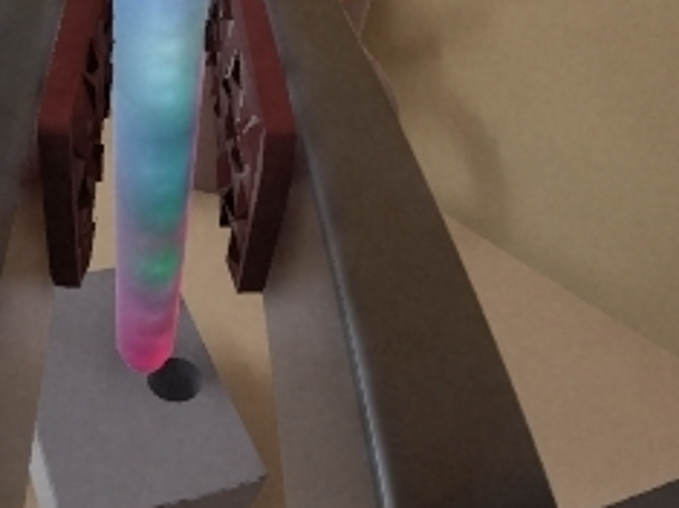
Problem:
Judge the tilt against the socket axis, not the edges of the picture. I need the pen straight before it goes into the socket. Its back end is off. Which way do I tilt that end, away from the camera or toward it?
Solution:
Away from the camera.
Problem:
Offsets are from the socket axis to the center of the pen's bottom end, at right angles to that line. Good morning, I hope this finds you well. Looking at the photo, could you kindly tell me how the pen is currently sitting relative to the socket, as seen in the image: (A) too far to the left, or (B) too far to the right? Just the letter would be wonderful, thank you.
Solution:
A
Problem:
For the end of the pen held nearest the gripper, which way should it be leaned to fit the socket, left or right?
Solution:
right
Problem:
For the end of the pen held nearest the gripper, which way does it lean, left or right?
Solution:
left
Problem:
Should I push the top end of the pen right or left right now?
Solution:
Right
